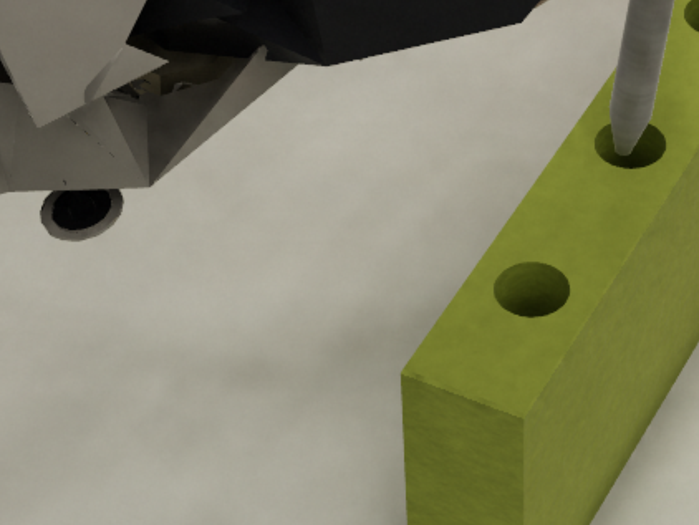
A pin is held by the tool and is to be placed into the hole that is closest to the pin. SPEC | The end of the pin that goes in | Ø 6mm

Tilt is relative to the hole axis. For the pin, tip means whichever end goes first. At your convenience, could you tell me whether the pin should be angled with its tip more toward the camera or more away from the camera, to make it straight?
Away
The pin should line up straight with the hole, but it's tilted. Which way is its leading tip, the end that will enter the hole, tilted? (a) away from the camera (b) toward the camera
b
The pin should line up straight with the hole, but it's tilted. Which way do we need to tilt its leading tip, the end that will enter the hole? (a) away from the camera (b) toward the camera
a
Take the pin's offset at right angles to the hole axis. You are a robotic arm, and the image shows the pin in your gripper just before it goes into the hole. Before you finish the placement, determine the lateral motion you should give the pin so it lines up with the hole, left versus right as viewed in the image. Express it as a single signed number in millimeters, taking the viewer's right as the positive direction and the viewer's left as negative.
+1.0 mm
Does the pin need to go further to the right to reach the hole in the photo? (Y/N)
Y
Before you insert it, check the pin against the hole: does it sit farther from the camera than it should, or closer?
Closer
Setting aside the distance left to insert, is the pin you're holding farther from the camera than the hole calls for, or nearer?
Nearer
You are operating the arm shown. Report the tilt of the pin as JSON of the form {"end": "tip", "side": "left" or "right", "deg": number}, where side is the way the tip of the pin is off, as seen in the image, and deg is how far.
{"end": "tip", "side": "left", "deg": 7}
